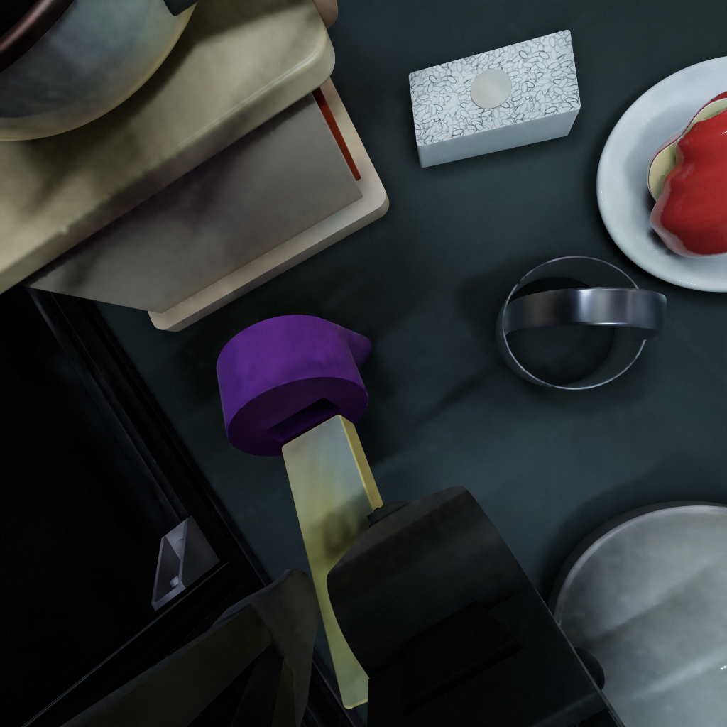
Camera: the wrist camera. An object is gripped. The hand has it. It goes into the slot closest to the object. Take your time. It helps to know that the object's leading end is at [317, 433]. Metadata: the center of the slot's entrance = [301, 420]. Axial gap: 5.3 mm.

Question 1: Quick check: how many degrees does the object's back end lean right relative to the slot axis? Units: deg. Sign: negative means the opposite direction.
0
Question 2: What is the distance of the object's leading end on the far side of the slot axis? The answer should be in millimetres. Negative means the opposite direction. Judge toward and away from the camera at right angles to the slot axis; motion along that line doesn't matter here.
+3.3
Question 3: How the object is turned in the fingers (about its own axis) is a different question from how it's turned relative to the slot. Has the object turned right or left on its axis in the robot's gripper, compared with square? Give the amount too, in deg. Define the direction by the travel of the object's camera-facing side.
left, 5°
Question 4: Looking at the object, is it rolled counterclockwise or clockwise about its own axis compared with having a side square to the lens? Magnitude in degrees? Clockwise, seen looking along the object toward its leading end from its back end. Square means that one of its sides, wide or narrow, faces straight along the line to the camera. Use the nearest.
counterclockwise, 24°
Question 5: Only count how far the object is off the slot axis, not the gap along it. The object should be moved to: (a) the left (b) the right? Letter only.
a
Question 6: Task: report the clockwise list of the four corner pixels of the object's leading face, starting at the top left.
[280, 446], [339, 412], [353, 421], [296, 453]
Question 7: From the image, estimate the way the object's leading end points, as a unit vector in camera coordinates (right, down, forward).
[-0.33, -0.76, 0.56]
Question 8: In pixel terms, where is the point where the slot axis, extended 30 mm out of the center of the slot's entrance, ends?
[323, 499]
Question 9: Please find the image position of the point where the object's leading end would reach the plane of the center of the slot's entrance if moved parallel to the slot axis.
[313, 421]
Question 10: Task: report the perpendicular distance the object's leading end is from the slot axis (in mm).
5.3 mm
